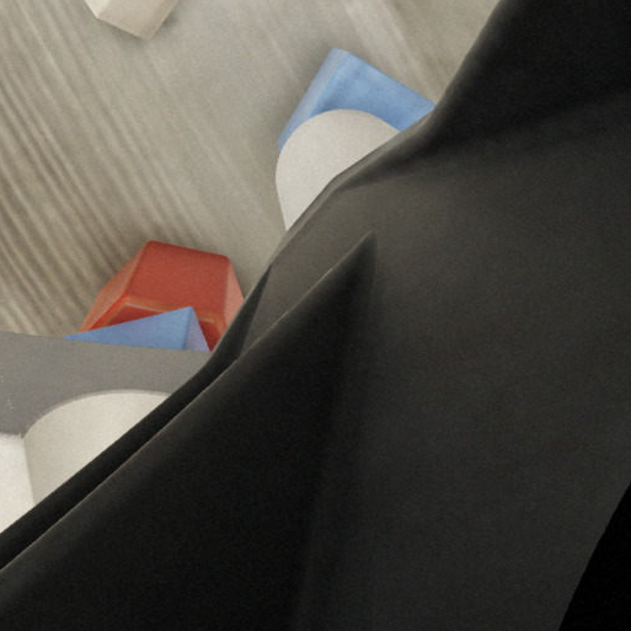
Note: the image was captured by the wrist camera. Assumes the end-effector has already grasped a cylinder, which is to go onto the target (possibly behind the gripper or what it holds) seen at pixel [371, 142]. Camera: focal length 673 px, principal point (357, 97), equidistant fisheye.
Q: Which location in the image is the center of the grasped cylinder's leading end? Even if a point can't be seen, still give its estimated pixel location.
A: (343, 176)

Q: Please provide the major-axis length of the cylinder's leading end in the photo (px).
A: 136 px

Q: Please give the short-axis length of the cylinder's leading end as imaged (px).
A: 130 px

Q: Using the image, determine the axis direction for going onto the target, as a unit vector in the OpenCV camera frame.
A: [-0.15, -0.12, 0.98]

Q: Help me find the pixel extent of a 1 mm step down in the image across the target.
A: 4.5

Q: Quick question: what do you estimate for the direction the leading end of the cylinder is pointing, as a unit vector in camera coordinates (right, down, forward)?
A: [-0.17, -0.10, 0.98]

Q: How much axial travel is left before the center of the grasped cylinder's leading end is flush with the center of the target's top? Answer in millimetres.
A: Hard to tell when looking along the axis: about 0 to 13 mm. A side view would help.

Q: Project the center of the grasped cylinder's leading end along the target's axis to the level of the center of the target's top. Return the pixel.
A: (342, 174)

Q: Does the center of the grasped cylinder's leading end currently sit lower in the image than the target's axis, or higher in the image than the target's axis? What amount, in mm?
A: lower, 6.8 mm

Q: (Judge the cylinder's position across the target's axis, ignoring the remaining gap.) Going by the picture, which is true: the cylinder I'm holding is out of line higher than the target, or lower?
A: lower

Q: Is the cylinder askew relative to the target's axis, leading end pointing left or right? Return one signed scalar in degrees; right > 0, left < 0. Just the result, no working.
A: -1
